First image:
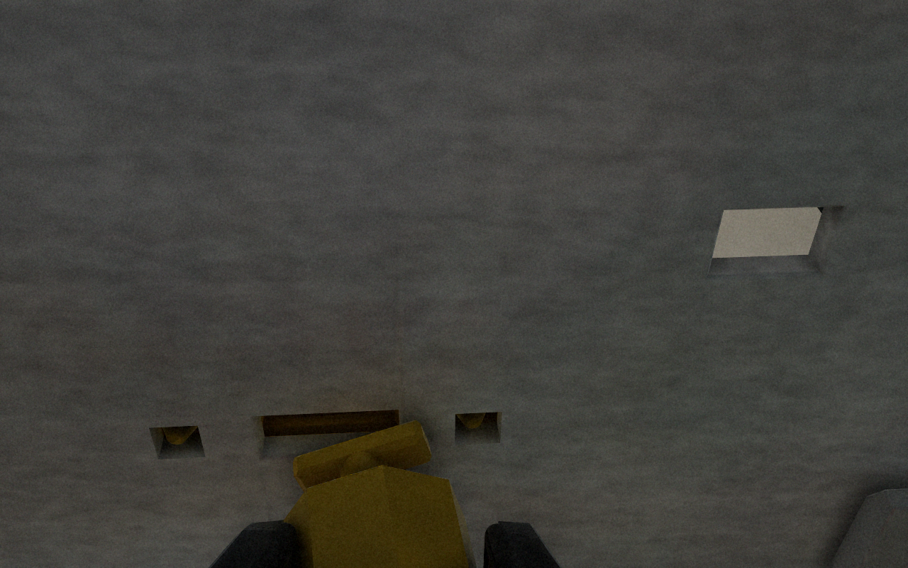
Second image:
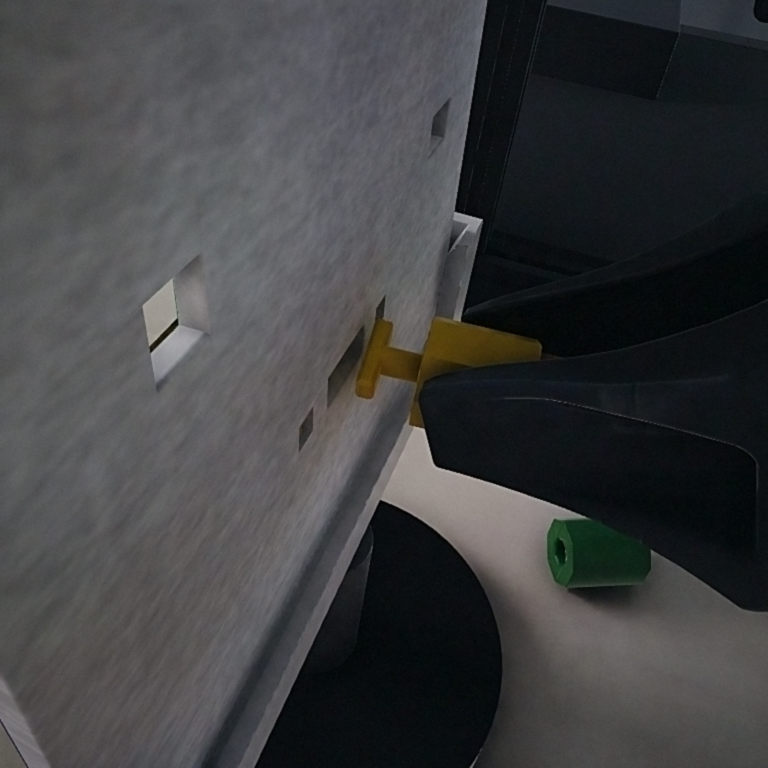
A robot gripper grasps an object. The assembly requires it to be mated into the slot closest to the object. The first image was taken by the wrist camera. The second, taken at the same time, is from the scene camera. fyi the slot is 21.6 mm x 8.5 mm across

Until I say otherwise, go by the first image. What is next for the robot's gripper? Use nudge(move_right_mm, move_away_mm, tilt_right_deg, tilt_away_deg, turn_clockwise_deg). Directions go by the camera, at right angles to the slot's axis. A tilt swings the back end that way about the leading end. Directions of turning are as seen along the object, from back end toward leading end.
nudge(-4.9, 0.6, -7, -2, 14)
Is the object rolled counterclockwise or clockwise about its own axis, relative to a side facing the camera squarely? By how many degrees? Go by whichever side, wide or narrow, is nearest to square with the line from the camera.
12.1° counterclockwise
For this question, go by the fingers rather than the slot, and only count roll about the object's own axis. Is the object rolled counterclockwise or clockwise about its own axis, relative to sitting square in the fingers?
counterclockwise
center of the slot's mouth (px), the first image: [329, 435]
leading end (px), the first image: [360, 447]
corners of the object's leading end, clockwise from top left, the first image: [290, 453], [417, 414], [429, 441], [305, 479]
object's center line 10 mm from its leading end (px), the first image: [368, 502]
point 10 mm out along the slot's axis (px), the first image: [326, 487]
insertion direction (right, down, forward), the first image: [-0.07, -0.63, 0.78]
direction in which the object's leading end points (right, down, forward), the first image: [-0.19, -0.65, 0.73]
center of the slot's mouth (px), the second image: [346, 365]
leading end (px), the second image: [365, 356]
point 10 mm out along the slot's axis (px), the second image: [387, 377]
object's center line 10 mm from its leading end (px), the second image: [406, 365]
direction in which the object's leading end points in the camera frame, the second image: [-0.97, -0.23, 0.08]
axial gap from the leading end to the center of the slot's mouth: 2.9 mm
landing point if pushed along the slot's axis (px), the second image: [354, 352]
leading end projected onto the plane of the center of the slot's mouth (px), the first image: [361, 433]
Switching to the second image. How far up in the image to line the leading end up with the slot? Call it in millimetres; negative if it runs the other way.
-3.3
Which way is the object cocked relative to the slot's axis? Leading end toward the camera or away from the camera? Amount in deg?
7.1° toward
